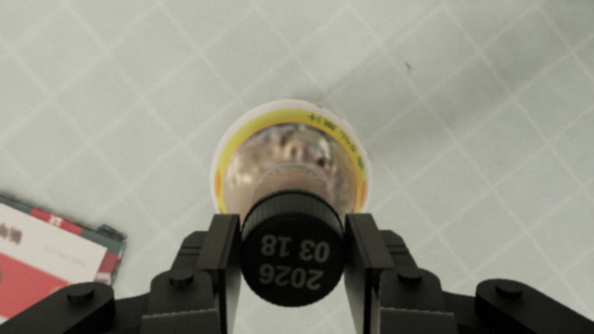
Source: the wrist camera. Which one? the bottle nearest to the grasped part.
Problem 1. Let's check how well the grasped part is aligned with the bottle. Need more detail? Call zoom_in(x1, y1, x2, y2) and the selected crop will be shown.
zoom_in(180, 114, 400, 334)
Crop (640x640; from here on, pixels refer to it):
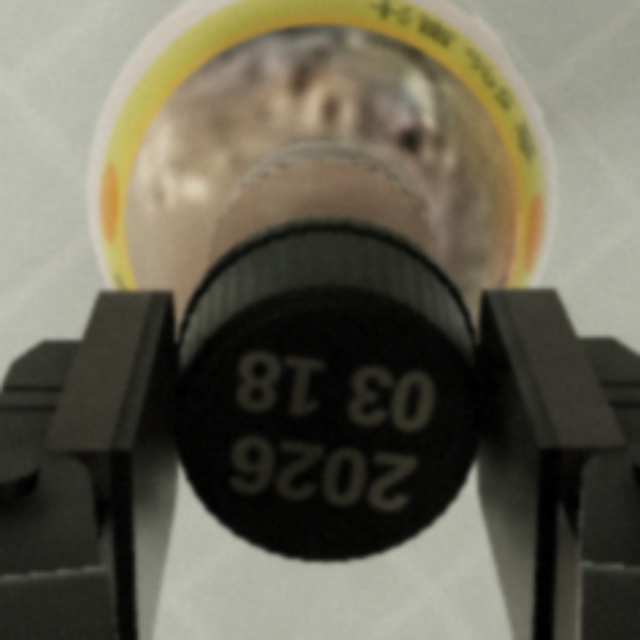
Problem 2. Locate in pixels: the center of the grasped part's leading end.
(326, 355)
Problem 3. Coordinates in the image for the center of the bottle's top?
(323, 276)
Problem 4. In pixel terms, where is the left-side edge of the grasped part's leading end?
(175, 356)
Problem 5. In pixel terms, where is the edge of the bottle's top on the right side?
(440, 276)
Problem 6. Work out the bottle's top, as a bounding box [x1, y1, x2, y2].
[207, 161, 439, 389]
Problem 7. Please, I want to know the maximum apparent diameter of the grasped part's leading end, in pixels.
301 px
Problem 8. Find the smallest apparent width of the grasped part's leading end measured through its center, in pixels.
273 px
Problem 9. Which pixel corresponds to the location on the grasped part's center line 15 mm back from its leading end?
(328, 425)
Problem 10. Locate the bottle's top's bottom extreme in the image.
(323, 391)
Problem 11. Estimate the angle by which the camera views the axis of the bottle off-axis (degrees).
11°
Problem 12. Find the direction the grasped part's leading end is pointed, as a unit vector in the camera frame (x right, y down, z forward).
[-0.02, -0.31, 0.95]
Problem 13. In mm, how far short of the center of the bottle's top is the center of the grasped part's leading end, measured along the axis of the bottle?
Unclear from nearly end-on: probably 0 to 17 mm. A look from the side would settle it.
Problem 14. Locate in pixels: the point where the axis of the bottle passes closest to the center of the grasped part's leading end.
(323, 294)
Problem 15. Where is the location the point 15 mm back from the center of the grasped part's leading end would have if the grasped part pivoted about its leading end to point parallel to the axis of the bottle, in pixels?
(328, 393)
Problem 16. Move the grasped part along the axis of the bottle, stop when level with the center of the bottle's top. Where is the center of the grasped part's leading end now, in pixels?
(325, 334)
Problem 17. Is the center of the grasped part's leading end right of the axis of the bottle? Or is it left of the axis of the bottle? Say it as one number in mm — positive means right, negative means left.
0.3
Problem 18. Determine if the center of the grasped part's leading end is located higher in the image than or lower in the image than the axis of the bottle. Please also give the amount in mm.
Lower, 6.3 mm
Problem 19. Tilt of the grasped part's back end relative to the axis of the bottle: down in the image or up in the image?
Down
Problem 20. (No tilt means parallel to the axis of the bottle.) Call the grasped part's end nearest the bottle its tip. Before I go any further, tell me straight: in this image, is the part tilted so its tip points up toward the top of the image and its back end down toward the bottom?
Yes
